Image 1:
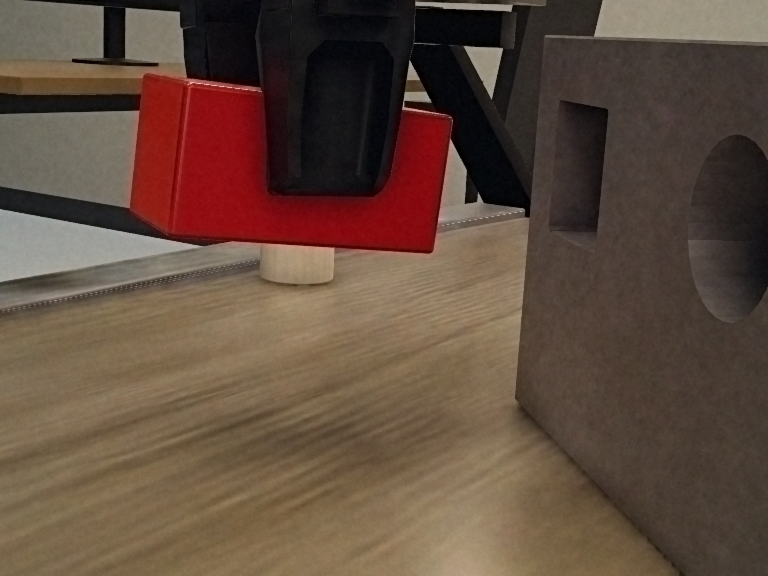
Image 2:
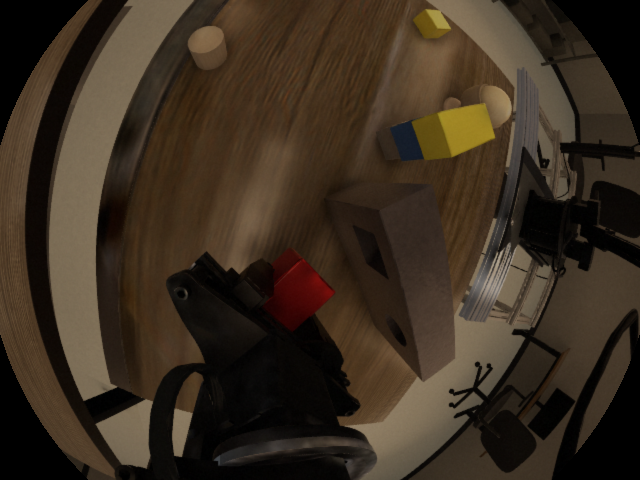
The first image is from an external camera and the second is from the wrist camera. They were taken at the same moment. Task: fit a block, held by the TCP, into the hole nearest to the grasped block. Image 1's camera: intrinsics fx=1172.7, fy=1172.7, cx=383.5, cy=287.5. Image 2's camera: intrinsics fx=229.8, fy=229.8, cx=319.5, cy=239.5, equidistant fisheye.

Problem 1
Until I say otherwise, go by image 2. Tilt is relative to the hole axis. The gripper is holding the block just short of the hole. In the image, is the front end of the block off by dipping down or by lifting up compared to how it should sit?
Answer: up
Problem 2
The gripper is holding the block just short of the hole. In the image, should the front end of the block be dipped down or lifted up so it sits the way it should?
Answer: down
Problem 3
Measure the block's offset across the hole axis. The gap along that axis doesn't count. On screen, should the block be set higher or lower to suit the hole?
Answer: lower
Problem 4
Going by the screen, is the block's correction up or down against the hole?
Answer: The correction is down on the screen.
